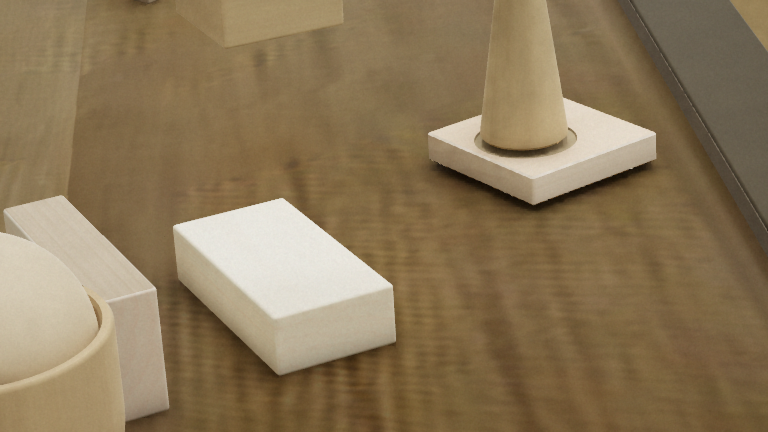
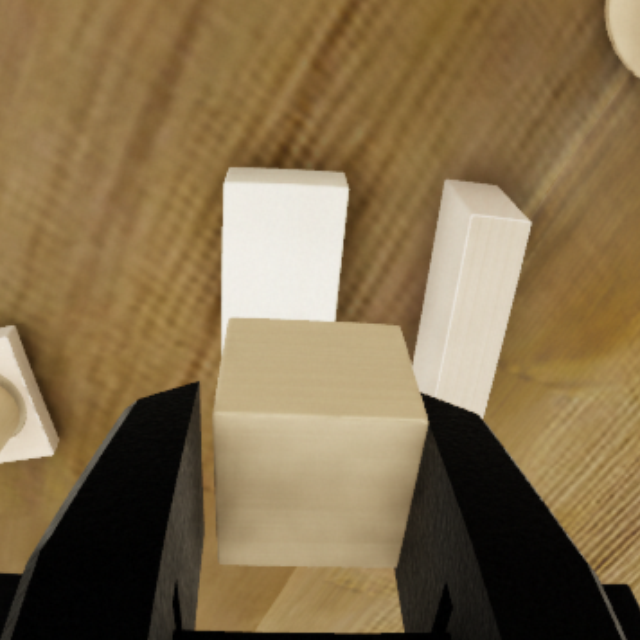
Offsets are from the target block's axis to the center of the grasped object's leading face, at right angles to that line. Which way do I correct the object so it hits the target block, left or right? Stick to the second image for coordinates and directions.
left
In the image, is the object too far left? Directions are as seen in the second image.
No
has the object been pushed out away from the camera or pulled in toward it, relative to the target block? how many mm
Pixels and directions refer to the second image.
pulled in toward the camera, 11.3 mm
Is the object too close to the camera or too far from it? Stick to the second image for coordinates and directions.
Too close
